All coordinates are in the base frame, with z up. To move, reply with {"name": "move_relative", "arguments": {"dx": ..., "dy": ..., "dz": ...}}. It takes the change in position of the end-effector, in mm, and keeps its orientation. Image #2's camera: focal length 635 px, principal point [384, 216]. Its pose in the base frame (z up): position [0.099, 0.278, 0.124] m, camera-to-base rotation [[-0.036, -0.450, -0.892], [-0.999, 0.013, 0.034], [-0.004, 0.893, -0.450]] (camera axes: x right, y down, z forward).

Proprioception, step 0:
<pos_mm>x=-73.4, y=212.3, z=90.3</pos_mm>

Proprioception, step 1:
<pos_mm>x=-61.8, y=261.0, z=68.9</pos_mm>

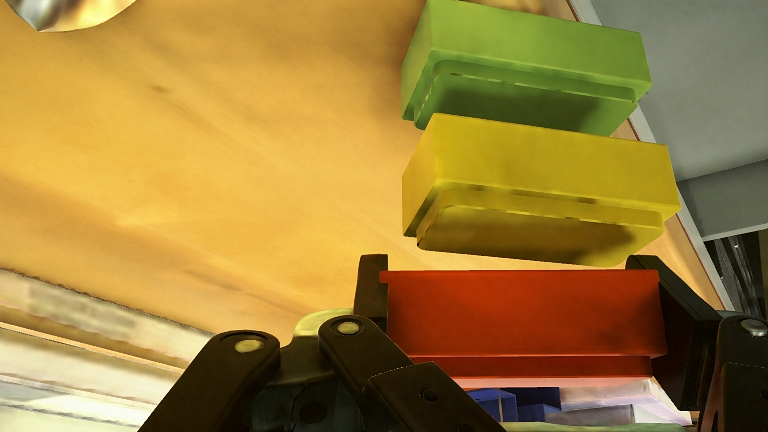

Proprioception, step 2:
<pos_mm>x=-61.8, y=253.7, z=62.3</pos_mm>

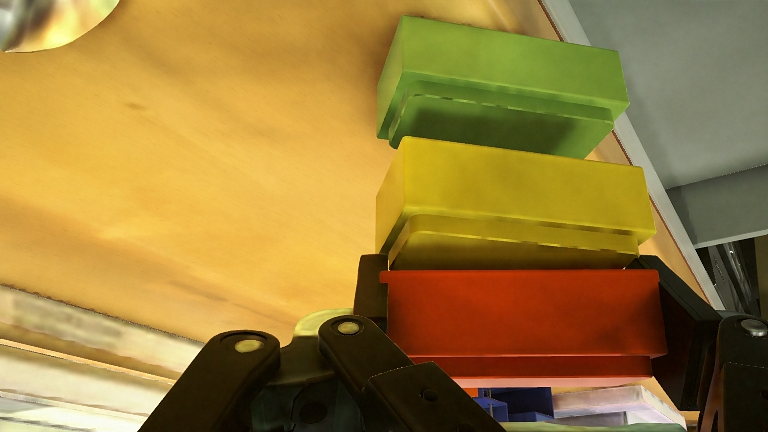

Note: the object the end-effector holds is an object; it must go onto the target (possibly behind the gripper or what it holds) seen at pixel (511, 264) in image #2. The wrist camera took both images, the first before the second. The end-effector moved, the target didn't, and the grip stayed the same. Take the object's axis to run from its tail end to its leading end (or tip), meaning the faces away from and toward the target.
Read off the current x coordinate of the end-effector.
-61.8
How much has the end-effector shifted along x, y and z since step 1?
x=0.0, y=-7.3, z=-6.6
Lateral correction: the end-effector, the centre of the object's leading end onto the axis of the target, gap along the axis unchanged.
{"name": "move_relative", "arguments": {"dx": 2.1, "dy": -1.4, "dz": 0.0}}
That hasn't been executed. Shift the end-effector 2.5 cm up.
{"name": "move_relative", "arguments": {"dx": 0.0, "dy": 0.0, "dz": 25.0}}
